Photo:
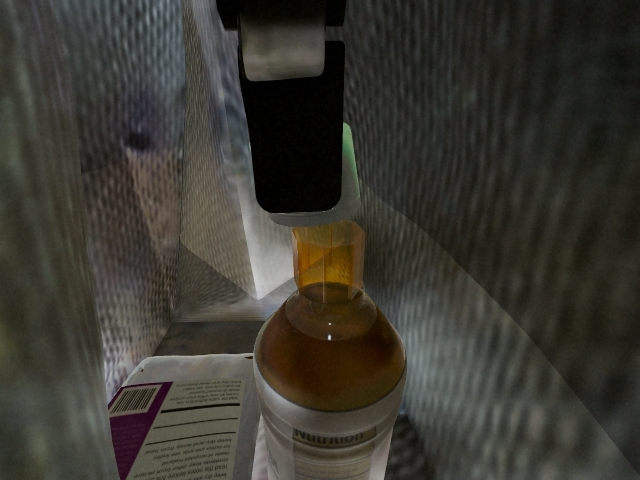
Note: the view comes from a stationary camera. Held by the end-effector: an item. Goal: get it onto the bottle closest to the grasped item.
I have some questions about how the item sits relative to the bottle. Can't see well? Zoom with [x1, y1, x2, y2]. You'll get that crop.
[230, 120, 420, 310]
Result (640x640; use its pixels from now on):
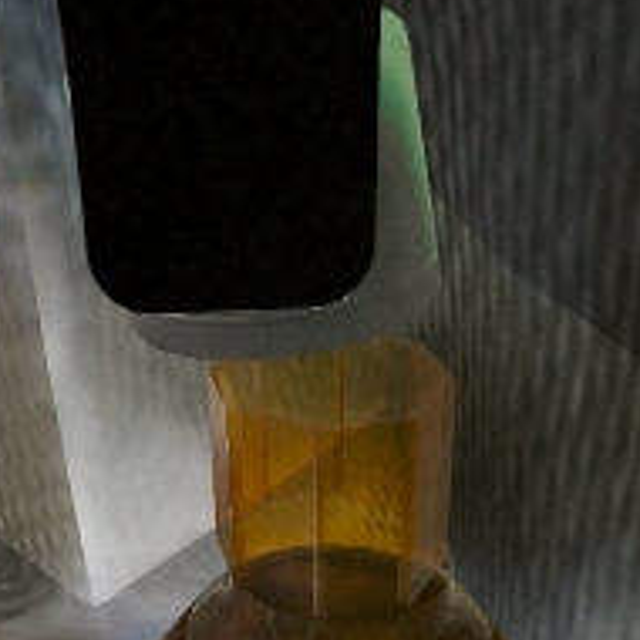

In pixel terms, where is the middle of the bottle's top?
(329, 373)

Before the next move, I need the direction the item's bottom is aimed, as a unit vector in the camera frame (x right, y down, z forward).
[0.14, 0.88, 0.46]

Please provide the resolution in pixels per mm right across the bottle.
9.7

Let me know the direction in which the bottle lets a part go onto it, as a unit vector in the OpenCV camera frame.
[0.01, 0.89, 0.46]

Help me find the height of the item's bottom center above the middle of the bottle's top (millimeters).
8 mm

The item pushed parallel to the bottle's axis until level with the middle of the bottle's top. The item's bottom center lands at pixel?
(285, 372)

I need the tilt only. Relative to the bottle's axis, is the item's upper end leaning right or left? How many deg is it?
left, 7°

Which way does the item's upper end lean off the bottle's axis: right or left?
left
